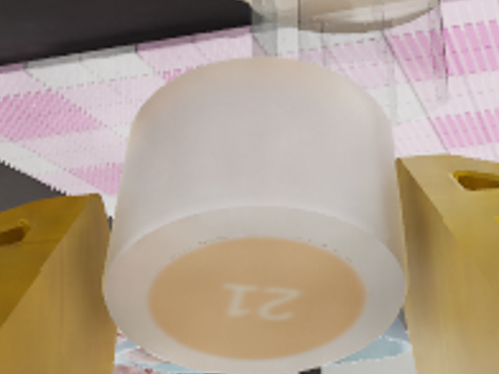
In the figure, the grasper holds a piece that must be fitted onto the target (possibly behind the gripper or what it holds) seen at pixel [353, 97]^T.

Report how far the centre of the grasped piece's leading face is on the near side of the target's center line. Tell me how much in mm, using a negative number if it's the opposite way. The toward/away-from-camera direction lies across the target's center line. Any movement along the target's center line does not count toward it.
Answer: 0.9
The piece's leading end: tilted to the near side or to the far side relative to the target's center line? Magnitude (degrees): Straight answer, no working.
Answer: 22° to the far side
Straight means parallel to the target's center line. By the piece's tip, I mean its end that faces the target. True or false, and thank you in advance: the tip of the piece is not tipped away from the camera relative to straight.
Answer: False
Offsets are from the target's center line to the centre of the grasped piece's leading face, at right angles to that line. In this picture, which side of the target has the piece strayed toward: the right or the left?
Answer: It has strayed toward the left.
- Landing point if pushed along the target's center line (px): (263,97)
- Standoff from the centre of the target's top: 6.2 mm
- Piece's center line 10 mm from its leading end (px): (260,225)
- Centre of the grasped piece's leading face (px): (263,150)
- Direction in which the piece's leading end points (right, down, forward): [-0.08, -0.64, 0.76]
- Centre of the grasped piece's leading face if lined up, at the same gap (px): (356,149)
